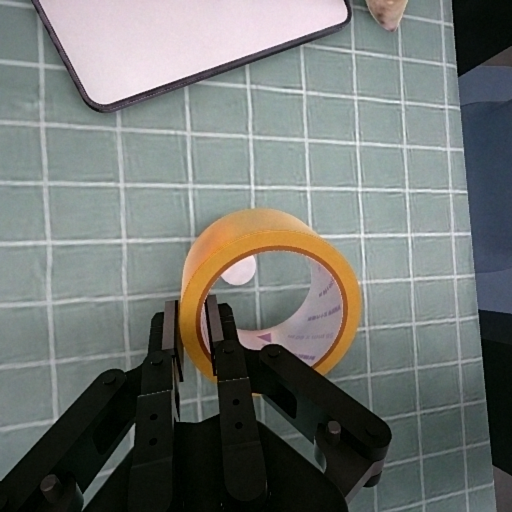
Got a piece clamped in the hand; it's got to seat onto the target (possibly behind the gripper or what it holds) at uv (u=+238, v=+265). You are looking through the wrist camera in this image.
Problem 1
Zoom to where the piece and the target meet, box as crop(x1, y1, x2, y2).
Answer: crop(170, 150, 380, 360)
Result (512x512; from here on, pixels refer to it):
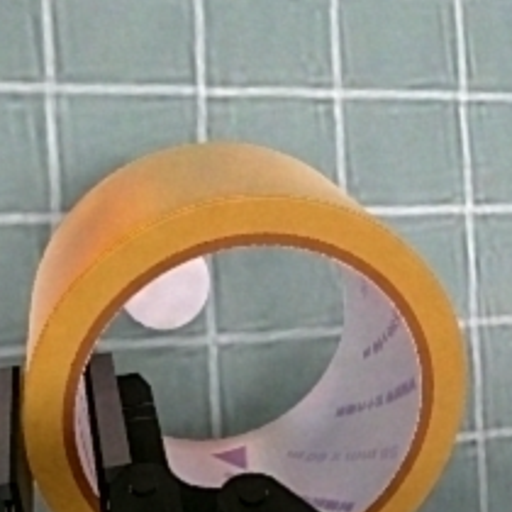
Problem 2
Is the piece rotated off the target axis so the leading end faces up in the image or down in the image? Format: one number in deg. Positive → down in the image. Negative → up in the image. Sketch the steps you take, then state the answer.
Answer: Leading end at (211, 316)
50 mm back along its center line: (249, 404)
If it were straight, that would be at (282, 325)
The difference has a component of 79.4 px down in the image
At about 4.72 px/mm, that's 79.4 / 4.72 = 16.8 mm
Its back end leans asin(16.8 / 50) = 20° that way, so its leading end points up in the image
=> -20
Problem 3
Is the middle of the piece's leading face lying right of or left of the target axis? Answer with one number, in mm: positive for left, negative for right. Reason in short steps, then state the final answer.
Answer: Leading end at (211, 316), target at (166, 281)
Gap along the axis ≈ 33.0 mm
Pushed straight on, it lands at (179, 312)
Its miss has a component of 13.0 px right
Scale that way ≈ 3.22 px/mm
Offset = 13.0 / 3.22 = 4.0 mm
=> -4.0
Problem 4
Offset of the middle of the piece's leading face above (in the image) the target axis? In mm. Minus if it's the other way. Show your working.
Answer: Leading end at (211, 316), target at (166, 281)
Gap along the axis ≈ 33.0 mm
Pushed straight on, it lands at (179, 312)
Its miss has a component of 31.1 px down in the image
Scale that way ≈ 3.33 px/mm
Offset = 31.1 / 3.33 = 9.3 mm
=> -9.3
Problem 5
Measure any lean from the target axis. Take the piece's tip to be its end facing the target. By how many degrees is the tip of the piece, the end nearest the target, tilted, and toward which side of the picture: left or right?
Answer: 7° to the right
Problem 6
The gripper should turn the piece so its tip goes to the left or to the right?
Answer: So the tip goes to the left.
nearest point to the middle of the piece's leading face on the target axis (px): (197, 281)
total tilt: 21°
